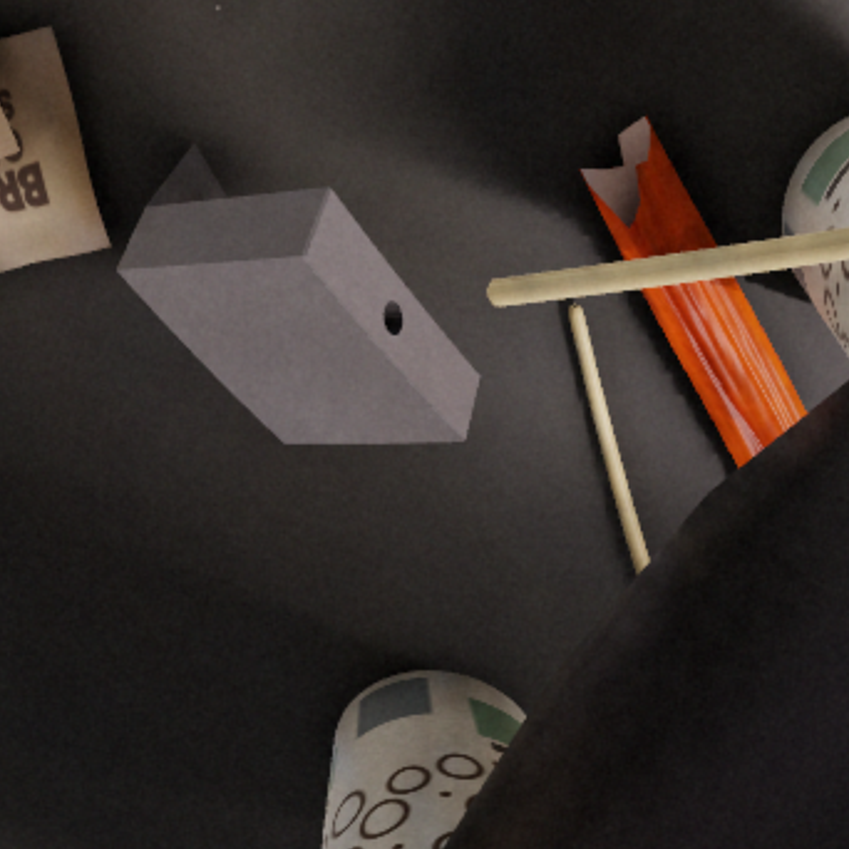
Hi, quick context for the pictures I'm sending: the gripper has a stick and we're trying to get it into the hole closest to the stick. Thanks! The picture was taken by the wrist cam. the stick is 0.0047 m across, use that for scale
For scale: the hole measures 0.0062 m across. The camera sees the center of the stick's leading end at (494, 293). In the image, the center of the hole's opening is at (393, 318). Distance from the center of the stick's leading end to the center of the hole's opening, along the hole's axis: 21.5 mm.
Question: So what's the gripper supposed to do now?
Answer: Tilt the stick's tail end 10° further from the camera, pivoting on its leading end. Shift the stick 3 mm toward the bottom of the picture and 2 mm nearer to the camera. Then push it straight in.

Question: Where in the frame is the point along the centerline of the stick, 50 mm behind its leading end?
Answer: (733, 260)

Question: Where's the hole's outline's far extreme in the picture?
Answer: (402, 317)

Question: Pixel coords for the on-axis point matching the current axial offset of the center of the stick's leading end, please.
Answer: (491, 311)

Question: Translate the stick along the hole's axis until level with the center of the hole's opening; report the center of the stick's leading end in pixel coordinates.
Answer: (396, 300)

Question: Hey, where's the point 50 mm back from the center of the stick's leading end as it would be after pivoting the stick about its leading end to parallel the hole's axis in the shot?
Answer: (757, 268)

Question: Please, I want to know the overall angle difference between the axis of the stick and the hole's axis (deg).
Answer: 10°
